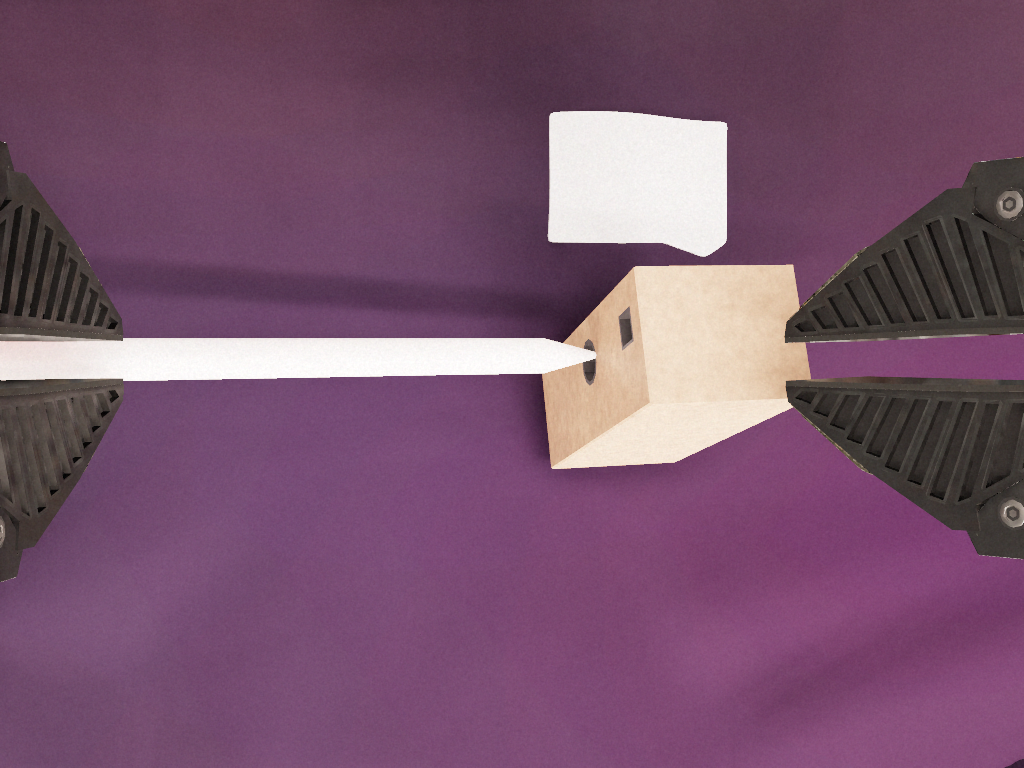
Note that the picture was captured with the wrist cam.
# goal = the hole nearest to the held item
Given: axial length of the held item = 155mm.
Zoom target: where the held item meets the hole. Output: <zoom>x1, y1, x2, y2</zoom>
<zoom>500, 270, 640, 410</zoom>
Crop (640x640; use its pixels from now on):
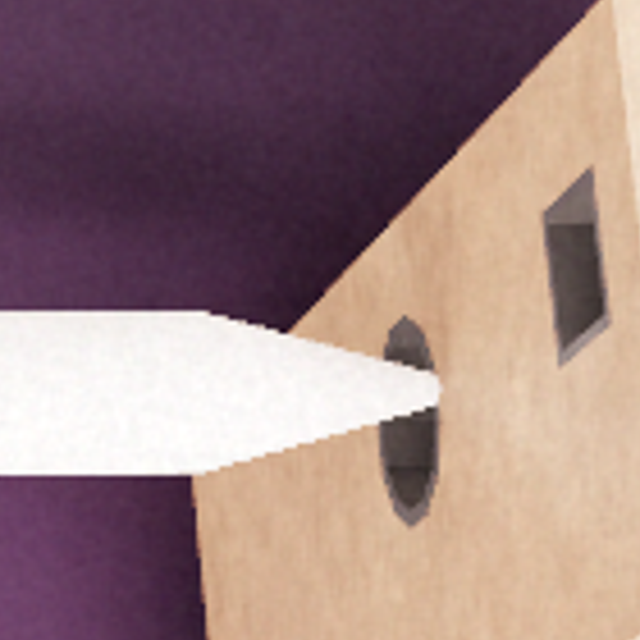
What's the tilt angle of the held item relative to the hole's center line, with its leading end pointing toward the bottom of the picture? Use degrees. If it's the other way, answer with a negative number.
1
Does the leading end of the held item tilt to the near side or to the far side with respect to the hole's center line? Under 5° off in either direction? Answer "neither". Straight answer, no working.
far side
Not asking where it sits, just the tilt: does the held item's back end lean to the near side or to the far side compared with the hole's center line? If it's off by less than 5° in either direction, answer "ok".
near side
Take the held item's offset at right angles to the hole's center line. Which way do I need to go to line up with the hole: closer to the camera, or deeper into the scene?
Deeper into the scene.
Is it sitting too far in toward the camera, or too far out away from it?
Too far in toward the camera
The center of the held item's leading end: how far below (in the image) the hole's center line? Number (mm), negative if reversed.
-1.8
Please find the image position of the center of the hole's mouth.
(408, 422)
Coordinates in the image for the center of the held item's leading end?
(438, 389)
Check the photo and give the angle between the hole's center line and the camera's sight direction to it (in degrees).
73
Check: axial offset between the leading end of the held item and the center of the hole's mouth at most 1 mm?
yes
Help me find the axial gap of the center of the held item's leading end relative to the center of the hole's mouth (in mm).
0.3
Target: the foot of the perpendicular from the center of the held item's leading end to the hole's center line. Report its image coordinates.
(403, 422)
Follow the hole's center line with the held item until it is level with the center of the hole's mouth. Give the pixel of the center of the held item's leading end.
(442, 389)
